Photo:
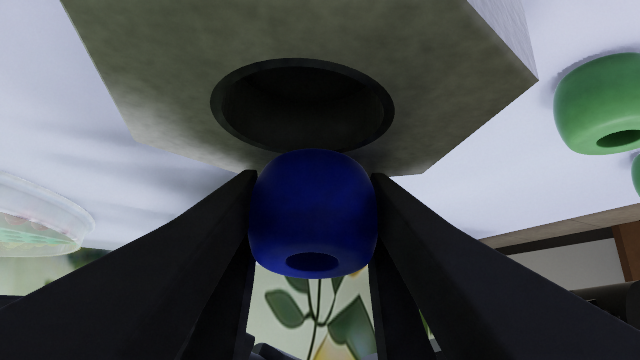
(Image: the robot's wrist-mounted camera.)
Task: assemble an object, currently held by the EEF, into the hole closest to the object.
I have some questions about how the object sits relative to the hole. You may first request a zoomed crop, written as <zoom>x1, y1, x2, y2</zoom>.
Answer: <zoom>140, 0, 450, 310</zoom>
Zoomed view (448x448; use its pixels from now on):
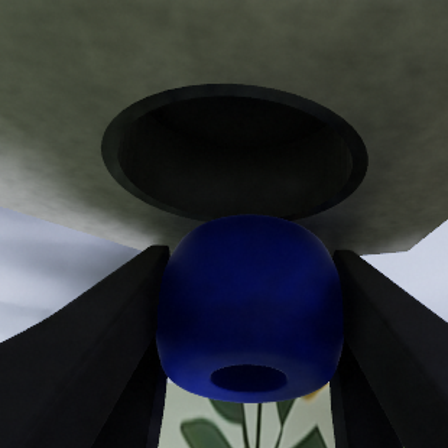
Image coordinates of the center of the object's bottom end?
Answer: (252, 255)
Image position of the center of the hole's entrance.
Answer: (235, 170)
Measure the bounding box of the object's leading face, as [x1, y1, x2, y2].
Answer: [175, 208, 328, 292]
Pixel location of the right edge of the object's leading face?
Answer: (327, 258)
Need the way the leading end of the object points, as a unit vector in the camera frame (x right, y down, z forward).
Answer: [0.01, -0.84, 0.54]
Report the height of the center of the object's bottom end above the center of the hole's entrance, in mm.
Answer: 3.5 mm
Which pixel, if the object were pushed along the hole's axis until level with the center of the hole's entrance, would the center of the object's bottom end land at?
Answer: (252, 235)
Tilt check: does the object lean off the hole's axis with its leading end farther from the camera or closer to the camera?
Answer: farther
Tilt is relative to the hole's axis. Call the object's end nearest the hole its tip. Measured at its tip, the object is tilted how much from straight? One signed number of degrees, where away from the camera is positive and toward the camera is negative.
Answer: +11°
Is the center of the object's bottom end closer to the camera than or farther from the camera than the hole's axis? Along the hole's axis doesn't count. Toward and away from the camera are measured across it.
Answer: farther
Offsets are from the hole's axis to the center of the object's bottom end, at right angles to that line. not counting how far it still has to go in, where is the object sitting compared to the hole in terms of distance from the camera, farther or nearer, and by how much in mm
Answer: farther, 20.7 mm
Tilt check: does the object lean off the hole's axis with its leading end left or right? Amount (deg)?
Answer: 0 deg
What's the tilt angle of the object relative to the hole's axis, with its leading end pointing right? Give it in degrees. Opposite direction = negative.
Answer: 0
